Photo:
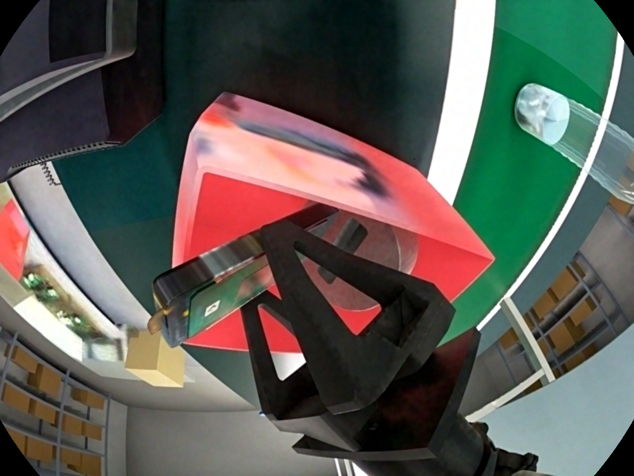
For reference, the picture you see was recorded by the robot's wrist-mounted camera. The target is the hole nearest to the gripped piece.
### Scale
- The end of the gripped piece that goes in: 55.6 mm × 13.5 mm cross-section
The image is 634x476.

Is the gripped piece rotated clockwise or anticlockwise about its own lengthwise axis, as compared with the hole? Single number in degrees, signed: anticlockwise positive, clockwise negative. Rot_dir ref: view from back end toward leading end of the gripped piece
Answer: -6
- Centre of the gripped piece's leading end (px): [316, 232]
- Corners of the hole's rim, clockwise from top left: [350, 214], [369, 231], [330, 286], [315, 270]
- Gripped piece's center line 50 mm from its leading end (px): [262, 263]
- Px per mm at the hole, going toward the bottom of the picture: 1.4
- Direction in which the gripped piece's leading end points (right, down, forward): [0.57, -0.34, 0.75]
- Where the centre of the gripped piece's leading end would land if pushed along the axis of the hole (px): [332, 226]
